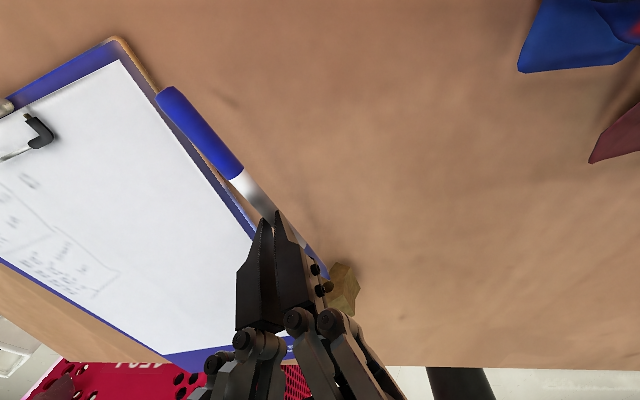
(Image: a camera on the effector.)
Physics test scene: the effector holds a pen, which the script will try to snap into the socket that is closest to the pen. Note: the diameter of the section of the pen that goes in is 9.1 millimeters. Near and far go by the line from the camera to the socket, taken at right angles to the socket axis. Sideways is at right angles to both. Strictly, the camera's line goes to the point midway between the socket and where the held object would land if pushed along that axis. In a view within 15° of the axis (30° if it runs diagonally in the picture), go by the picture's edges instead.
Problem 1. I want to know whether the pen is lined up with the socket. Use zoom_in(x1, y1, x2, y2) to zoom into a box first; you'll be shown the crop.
zoom_in(290, 230, 390, 330)
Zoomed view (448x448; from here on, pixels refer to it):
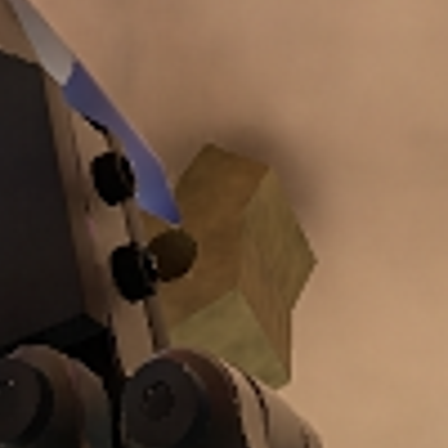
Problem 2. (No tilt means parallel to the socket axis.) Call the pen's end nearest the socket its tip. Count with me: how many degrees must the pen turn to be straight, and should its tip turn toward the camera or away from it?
3 degrees, toward the camera.
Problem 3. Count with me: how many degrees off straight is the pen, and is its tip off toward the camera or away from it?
3 degrees, away from the camera.
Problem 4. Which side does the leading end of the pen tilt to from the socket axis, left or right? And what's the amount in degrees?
7° right
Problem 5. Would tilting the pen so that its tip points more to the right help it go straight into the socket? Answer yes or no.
no
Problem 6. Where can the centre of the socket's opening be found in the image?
[169, 255]
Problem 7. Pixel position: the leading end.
[178, 221]
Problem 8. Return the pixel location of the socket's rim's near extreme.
[181, 277]
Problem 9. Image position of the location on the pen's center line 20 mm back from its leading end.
[126, 164]
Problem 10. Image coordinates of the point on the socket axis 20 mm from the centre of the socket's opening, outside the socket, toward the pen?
[128, 187]
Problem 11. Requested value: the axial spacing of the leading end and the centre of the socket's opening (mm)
5.7
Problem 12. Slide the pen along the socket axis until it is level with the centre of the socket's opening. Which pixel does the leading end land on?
[188, 240]
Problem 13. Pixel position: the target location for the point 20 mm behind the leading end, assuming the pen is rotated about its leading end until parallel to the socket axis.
[136, 150]
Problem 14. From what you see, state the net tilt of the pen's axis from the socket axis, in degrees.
8
